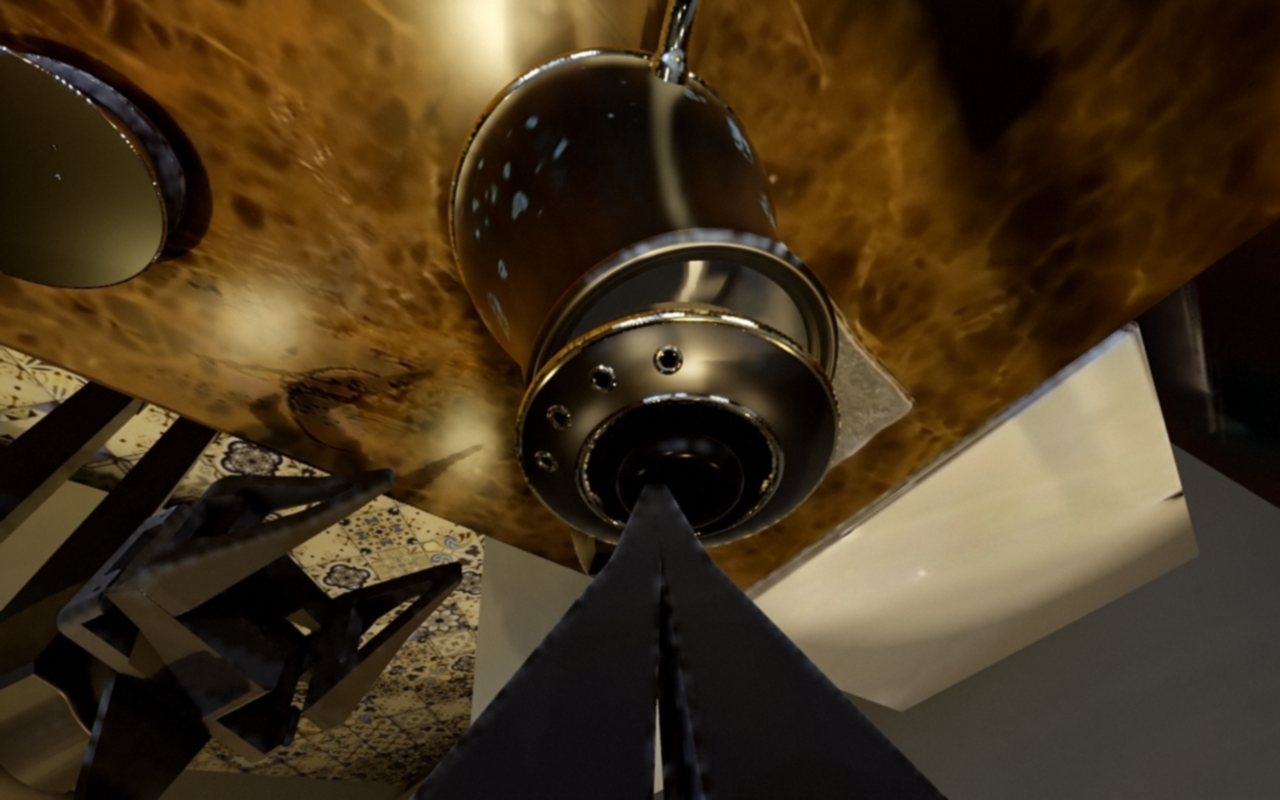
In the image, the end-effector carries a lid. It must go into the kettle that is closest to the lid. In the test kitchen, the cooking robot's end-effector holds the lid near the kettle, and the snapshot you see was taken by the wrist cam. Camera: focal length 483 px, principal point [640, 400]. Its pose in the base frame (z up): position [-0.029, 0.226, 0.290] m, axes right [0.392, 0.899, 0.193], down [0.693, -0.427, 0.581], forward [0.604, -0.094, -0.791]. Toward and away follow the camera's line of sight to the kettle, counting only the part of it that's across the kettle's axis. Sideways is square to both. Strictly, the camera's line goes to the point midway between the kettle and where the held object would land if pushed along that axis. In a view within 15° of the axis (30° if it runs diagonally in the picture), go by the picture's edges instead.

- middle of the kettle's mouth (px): [690, 395]
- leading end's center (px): [673, 417]
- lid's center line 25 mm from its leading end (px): [680, 486]
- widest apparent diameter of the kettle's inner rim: 300 px
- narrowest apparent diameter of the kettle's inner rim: 234 px
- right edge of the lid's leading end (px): [801, 377]
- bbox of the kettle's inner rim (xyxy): [541, 251, 829, 498]
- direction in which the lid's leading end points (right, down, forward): [-0.01, -0.62, 0.79]
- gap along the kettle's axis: 8 mm
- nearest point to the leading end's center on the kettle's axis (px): [697, 411]
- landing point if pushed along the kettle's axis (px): [666, 400]

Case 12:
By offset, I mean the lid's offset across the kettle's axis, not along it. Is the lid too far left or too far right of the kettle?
left

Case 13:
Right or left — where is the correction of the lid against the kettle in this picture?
Right

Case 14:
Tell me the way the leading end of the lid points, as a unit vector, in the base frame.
[0.04, 0.18, -0.98]

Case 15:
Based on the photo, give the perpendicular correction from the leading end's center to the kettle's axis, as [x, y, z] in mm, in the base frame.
[2.0, 6.7, 0.0]

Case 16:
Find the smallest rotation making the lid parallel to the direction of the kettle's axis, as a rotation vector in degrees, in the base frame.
[-10, 3, 0]

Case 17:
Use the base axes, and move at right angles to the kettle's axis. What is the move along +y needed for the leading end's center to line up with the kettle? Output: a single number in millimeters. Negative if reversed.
7

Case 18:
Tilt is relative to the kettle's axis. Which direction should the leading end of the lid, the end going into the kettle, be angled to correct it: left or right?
left

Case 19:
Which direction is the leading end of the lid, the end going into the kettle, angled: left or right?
right
